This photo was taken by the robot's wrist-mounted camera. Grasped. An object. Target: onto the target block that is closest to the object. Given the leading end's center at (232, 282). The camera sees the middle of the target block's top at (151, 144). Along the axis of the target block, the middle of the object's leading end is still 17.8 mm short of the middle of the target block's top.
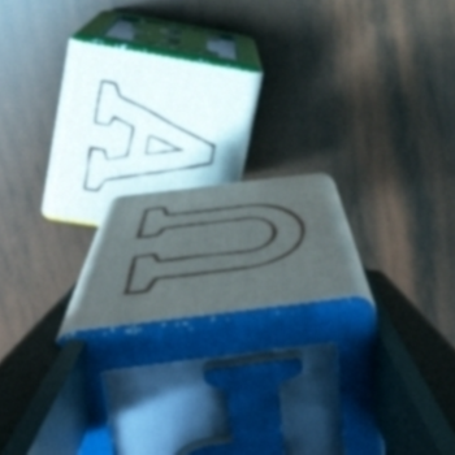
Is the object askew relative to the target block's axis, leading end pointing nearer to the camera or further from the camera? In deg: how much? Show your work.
If it were straight, the object would be seen about 29° from end-on
It's seen about 32° from end-on
Its back end leans 32 - 29 = 3° further from the camera, so its leading end points nearer to the camera
Answer: nearer, 3°
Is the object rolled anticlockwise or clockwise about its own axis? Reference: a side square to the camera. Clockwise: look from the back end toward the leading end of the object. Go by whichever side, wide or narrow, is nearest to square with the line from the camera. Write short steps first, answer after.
Across its leading end, its midline runs from (121, 295) to (340, 269)
Square to the camera, that would run from (120, 285) to (340, 279)
So it's rolled about 6° anticlockwise
Answer: anticlockwise
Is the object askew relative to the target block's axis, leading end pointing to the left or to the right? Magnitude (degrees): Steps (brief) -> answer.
Leading end at (232, 282)
20 mm back along its center line: (231, 381)
If it were straight, that would be at (235, 372)
The difference has a component of 2.1 px to the left
At about 8.93 px/mm, that's 2.1 / 8.93 = 0.2 mm
Its back end leans asin(0.2 / 20) = 1° that way, so its leading end points to the right
Answer: right, 1°
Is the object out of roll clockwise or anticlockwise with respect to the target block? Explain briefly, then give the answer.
Across its leading end, its midline runs from (121, 295) to (340, 269)
Matched to the target block, that would run from (121, 266) to (338, 297)
So it's rolled about 17° anticlockwise
Answer: anticlockwise
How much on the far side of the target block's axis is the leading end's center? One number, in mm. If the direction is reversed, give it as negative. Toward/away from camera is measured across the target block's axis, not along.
12.8
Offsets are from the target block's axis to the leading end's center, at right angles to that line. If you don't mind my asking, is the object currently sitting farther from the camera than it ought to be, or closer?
farther
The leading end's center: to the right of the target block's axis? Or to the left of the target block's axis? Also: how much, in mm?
right, 13.9 mm
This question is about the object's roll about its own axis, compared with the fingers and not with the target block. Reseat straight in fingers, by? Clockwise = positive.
+7°
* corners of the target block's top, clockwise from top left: (69, 33), (263, 68), (227, 248), (39, 221)
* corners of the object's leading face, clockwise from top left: (105, 193), (332, 168), (347, 362), (136, 390)
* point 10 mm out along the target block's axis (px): (144, 167)
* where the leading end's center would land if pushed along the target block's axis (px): (230, 227)
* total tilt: 3°
